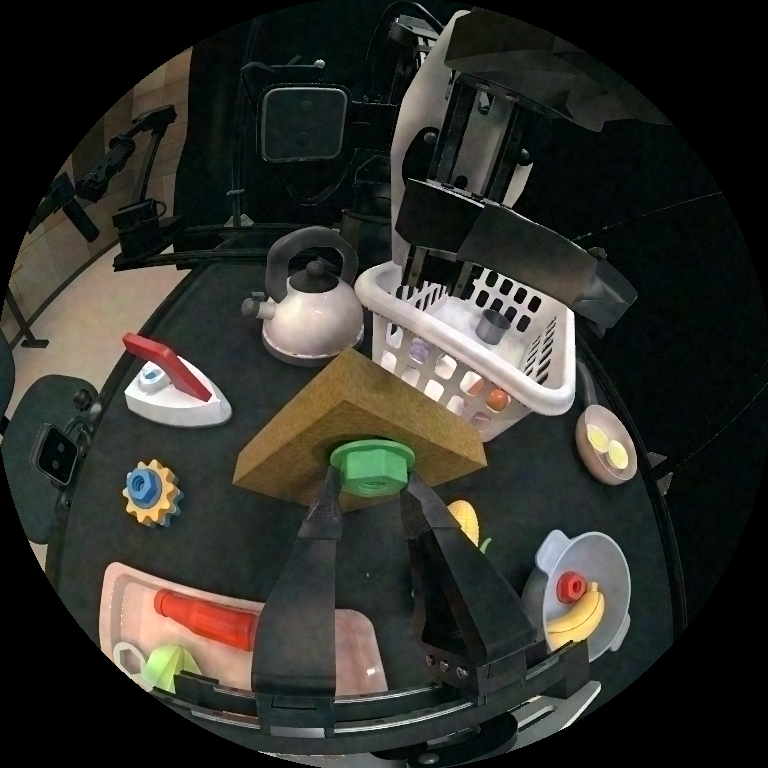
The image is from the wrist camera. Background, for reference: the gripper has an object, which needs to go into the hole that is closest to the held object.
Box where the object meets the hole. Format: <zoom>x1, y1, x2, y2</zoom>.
<zoom>220, 350, 440, 570</zoom>
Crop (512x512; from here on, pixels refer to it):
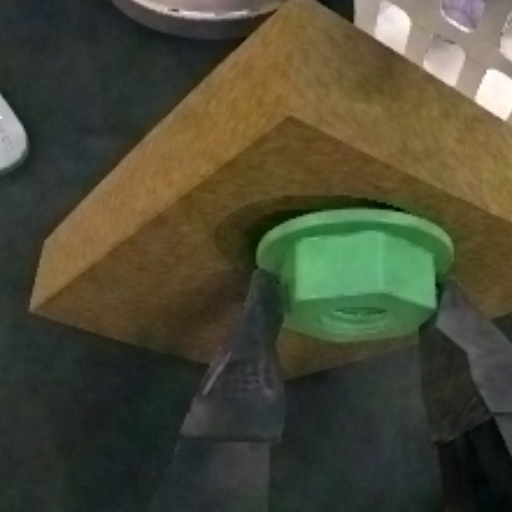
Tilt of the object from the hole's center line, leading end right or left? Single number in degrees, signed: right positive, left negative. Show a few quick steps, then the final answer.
Leading end at [355, 254]
10 mm back along its center line: [356, 306]
If it were straight, that would be at [355, 307]
The difference has a component of 1.1 px right
At about 5.93 px/mm, that's 1.1 / 5.93 = 0.2 mm
Its tail end leans asin(0.2 / 10) = 1° that way, so its leading end points left
So: -1
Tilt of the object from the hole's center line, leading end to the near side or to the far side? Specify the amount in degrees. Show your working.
If it were straight, the object would be seen about 66° from end-on
It's seen about 65° from end-on
Its tail end leans 66 - 65 = 1° to the near side, so its leading end points to the far side
So: 1° to the far side
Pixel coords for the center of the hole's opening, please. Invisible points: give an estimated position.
[324, 248]
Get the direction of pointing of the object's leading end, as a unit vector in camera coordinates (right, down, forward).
[-0.05, -0.75, 0.66]
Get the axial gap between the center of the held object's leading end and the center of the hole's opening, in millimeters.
0.8
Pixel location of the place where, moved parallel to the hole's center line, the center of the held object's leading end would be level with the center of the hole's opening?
[355, 250]
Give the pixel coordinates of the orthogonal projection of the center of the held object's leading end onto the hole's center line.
[324, 252]
